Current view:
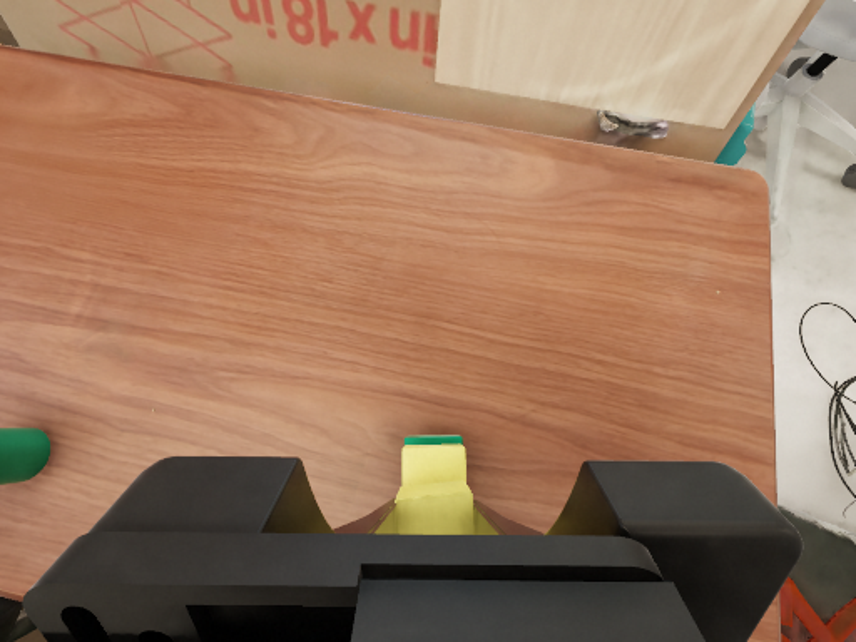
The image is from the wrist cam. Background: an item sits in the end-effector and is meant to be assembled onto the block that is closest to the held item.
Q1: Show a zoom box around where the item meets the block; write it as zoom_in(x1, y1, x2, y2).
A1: zoom_in(320, 342, 620, 642)
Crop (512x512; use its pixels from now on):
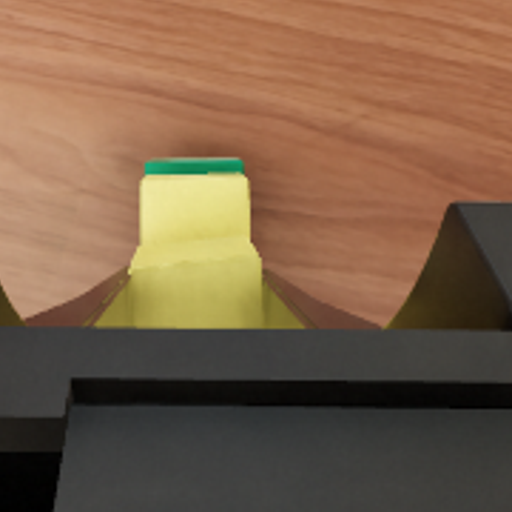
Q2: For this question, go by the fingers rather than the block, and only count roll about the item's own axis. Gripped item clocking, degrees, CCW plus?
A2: +5°
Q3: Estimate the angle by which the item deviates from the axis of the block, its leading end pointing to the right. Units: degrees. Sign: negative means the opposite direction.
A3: 0
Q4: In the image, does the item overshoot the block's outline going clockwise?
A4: No.
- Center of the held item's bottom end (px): (197, 304)
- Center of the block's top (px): (197, 302)
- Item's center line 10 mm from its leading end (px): (197, 315)
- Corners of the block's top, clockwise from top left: (140, 178), (249, 176), (260, 439), (140, 441)
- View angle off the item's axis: 13 degrees
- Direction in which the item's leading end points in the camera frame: [0.01, 0.24, 0.97]
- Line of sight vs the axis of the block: 13 degrees
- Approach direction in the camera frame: [0.01, 0.25, 0.97]
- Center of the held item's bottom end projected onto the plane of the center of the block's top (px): (197, 302)
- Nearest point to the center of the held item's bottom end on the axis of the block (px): (197, 304)
